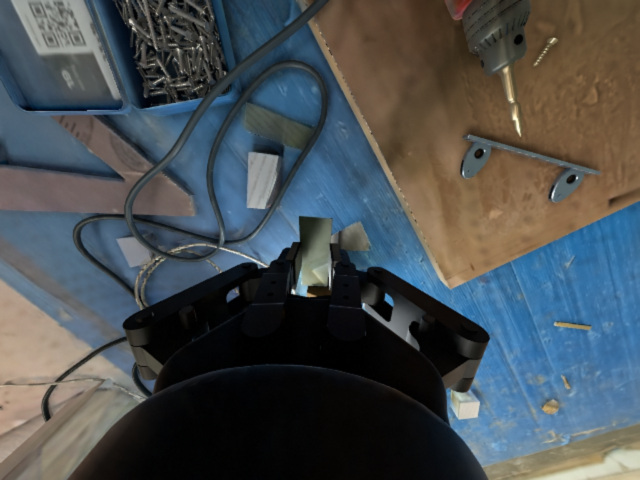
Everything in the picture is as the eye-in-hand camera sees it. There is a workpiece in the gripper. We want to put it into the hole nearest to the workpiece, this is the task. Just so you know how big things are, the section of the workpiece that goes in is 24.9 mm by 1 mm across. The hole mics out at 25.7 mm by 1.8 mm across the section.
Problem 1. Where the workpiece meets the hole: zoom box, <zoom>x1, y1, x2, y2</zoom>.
<zoom>250, 170, 390, 310</zoom>
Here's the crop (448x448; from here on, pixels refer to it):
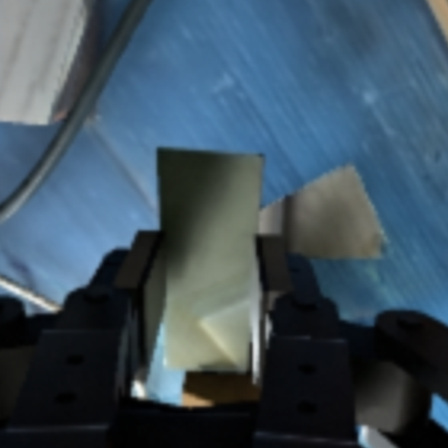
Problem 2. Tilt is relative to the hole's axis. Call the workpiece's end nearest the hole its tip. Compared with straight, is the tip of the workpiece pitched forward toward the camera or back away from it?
The tip is pitched back away from the camera.
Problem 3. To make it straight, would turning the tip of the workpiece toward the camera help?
Yes
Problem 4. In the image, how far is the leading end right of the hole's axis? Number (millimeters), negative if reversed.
-11.3
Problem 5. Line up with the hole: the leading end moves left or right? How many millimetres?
right, 11.3 mm
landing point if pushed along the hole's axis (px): (205, 378)
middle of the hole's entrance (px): (244, 373)
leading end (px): (205, 371)
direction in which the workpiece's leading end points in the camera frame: [-0.03, 0.85, 0.52]
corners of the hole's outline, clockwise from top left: (201, 369), (287, 373), (287, 376), (200, 373)
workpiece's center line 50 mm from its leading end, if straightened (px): (208, 208)
